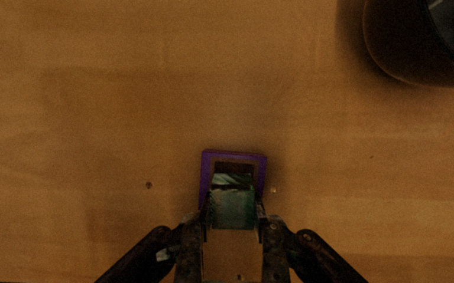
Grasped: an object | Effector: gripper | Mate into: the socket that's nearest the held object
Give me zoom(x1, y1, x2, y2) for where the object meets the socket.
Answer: zoom(180, 120, 290, 230)
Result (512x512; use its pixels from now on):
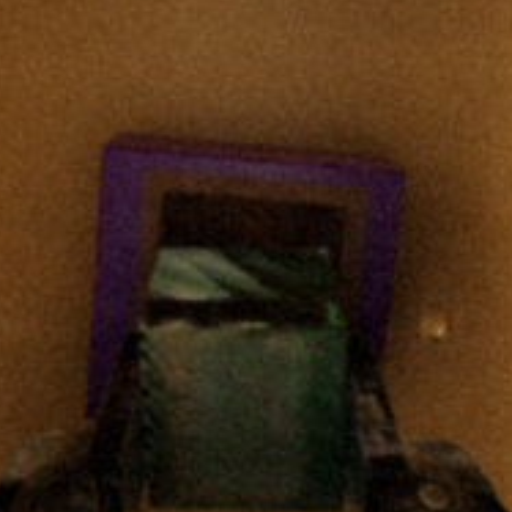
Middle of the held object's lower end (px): [245, 327]
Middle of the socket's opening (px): [247, 294]
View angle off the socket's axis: 23.6°
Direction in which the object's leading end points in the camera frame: [0.05, -0.23, 0.97]
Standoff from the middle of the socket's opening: 5 mm
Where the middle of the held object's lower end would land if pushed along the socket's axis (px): [245, 317]
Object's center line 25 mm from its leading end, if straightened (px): [248, 390]
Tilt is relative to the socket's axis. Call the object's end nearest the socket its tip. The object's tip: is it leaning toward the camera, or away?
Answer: toward
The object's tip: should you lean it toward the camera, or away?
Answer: away
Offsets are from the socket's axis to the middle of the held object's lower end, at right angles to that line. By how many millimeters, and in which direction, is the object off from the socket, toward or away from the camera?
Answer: 6 mm away from the camera
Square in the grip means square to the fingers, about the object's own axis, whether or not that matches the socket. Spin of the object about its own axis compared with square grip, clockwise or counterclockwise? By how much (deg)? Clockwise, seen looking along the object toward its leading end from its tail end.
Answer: Counterclockwise, 0.6°
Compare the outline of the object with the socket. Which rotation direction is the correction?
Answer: Clockwise
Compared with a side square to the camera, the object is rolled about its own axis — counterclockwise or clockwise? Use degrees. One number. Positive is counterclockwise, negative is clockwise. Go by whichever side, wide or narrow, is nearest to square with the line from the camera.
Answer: 1.0
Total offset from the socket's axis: 6 mm
